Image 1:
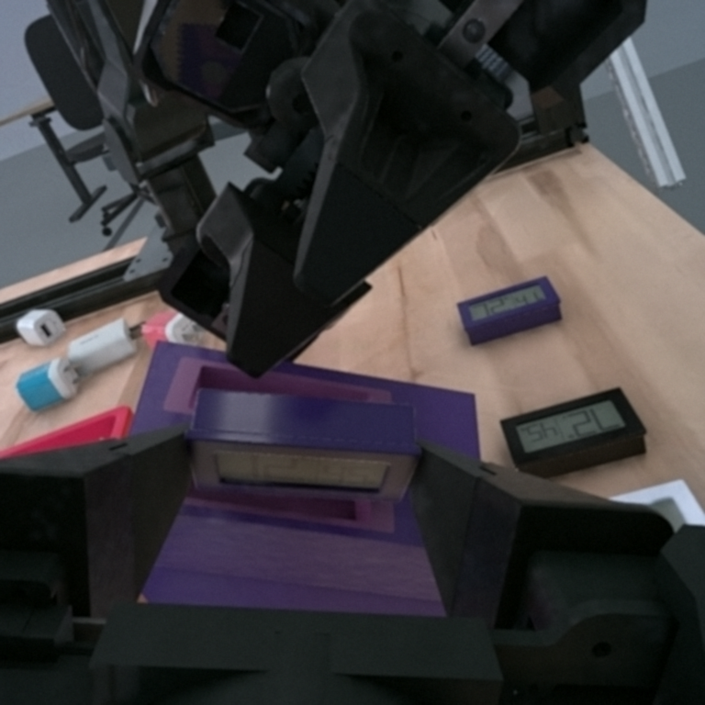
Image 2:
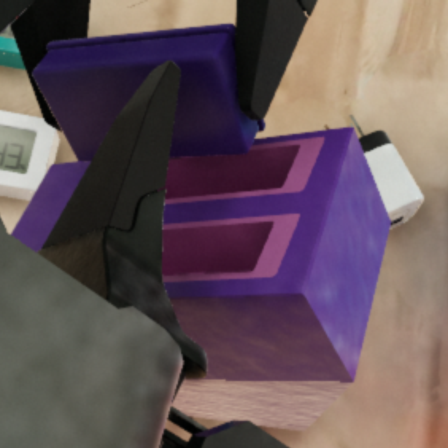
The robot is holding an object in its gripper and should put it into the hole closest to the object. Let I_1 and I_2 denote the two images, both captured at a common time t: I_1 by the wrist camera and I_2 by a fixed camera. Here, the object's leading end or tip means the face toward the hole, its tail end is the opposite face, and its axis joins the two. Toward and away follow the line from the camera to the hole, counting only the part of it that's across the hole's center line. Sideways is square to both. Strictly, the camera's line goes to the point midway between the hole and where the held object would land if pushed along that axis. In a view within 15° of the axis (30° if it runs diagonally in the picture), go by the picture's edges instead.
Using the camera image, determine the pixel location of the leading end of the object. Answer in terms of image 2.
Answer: (170, 146)
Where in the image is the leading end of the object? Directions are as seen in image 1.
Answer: (300, 472)
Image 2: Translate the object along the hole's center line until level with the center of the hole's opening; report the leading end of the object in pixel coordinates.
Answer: (186, 173)
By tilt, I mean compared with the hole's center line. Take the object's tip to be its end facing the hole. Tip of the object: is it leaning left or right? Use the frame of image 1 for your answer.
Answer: Right.
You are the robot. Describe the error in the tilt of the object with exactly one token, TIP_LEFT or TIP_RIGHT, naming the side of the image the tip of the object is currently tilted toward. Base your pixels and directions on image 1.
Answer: TIP_RIGHT
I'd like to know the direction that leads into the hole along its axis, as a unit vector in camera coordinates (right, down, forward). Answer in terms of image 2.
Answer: [0.34, 0.59, 0.73]
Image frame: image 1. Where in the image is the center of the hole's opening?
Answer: (274, 482)
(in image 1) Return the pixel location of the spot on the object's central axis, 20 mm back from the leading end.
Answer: (303, 442)
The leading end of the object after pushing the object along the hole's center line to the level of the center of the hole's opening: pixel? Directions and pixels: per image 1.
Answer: (295, 490)
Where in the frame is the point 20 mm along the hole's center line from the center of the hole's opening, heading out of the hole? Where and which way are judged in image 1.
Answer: (283, 448)
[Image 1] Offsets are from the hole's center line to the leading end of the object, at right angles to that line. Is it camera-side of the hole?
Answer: Yes.
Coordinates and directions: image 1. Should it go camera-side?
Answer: No.
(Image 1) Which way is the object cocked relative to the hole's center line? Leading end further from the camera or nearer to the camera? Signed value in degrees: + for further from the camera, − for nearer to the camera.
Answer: +7
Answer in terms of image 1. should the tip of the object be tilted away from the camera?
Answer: no
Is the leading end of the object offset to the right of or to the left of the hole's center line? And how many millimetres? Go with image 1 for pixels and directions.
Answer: Right, 7 mm
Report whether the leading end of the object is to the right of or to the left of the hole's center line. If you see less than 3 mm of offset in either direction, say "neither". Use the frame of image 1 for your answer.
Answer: Right
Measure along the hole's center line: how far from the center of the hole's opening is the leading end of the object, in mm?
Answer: 11 mm
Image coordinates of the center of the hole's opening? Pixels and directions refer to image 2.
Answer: (203, 175)
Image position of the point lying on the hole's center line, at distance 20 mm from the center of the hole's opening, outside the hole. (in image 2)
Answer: (172, 123)
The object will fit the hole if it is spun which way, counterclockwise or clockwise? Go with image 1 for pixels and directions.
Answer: clockwise
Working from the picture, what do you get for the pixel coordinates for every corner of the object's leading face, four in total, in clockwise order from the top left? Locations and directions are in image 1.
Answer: (203, 442), (398, 456), (398, 503), (195, 490)
